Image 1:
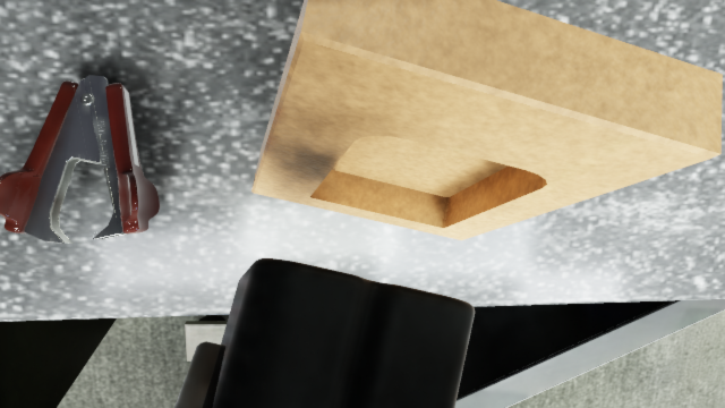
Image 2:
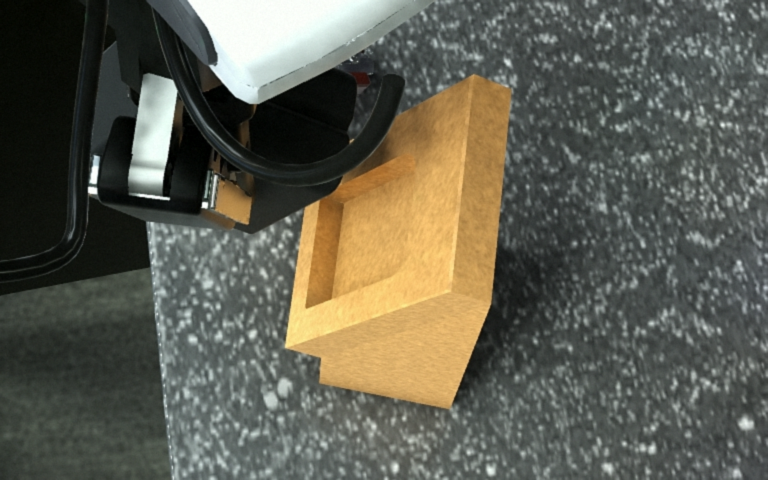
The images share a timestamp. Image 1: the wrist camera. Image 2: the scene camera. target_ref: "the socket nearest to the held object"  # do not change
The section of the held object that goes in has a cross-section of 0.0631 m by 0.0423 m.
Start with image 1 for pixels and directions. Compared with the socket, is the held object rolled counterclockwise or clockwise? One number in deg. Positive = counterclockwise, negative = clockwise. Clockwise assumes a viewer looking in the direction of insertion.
0
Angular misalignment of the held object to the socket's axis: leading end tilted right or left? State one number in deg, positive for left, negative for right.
-1
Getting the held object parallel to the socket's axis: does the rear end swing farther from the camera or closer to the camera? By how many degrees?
closer, 1 degree
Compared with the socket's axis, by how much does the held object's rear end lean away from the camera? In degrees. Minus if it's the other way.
1
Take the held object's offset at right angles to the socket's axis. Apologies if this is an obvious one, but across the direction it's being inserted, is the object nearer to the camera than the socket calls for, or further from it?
nearer
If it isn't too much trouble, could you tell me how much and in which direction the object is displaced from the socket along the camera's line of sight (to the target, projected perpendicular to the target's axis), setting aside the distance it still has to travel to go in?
13 mm toward the camera
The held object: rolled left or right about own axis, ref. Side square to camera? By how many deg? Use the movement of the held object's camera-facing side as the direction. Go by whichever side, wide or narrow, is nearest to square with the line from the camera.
right, 12 degrees
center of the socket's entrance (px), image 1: (413, 190)
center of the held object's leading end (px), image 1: (340, 286)
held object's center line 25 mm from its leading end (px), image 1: (316, 402)
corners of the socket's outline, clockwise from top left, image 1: (364, 127), (562, 179), (443, 228), (309, 197)
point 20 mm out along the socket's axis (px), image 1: (401, 267)
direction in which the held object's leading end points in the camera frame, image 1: [0.19, -0.95, 0.23]
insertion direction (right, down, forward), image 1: [0.17, -0.95, 0.24]
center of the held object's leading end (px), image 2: (306, 155)
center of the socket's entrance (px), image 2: (359, 231)
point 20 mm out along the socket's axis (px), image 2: (308, 214)
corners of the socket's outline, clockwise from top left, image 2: (320, 195), (418, 146), (403, 272), (304, 309)
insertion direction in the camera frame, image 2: [0.84, 0.27, 0.47]
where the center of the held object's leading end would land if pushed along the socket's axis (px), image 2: (378, 180)
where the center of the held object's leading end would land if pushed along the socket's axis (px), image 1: (362, 166)
